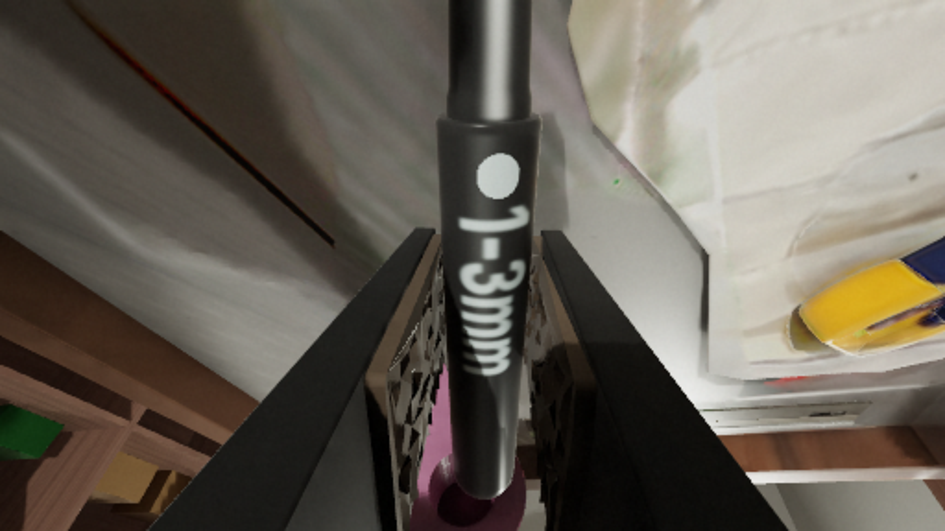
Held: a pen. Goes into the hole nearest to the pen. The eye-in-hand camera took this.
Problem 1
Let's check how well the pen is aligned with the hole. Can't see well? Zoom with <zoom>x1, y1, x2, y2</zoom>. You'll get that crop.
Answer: <zoom>320, 201, 650, 531</zoom>
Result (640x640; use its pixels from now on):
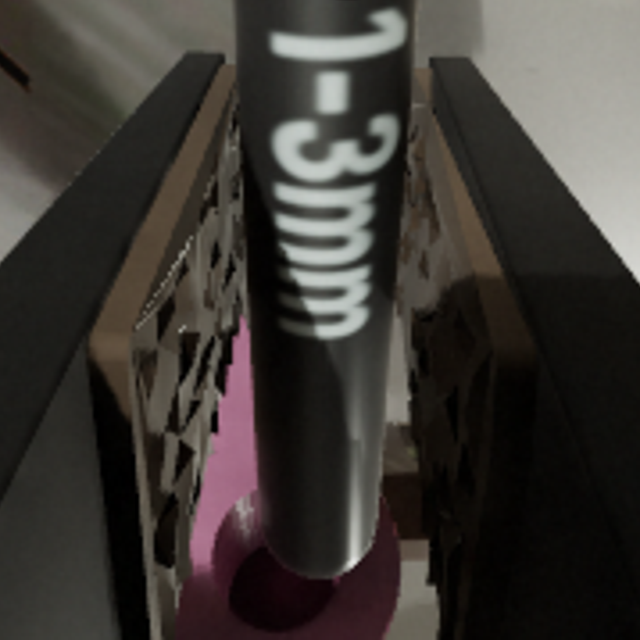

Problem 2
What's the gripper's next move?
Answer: Tilt the pen's tail end 16° toward the bottom of the picture, pivoting on its leading end. Move the pen 6 mm to the left. Then slide it straight in.

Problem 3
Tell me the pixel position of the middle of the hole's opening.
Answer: (277, 553)

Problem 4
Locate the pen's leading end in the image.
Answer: (317, 525)

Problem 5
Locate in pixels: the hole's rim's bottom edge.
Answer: (275, 632)

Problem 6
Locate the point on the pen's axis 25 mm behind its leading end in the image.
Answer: (319, 399)

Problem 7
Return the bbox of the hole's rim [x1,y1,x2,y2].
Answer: [212, 485, 342, 631]

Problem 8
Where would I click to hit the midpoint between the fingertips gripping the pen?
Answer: (324, 172)

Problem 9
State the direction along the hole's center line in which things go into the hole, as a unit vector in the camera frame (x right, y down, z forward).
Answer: [0.01, 0.70, 0.72]

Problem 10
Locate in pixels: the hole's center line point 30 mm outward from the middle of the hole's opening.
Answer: (269, 482)

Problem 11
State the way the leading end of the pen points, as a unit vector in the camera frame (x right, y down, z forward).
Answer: [0.00, 0.87, 0.50]

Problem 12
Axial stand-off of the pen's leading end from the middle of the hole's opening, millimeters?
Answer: Unclear from nearly end-on: probably 3 to 16 mm. A side view would settle it.

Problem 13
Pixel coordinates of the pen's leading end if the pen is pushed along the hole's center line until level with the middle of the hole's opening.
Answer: (317, 551)
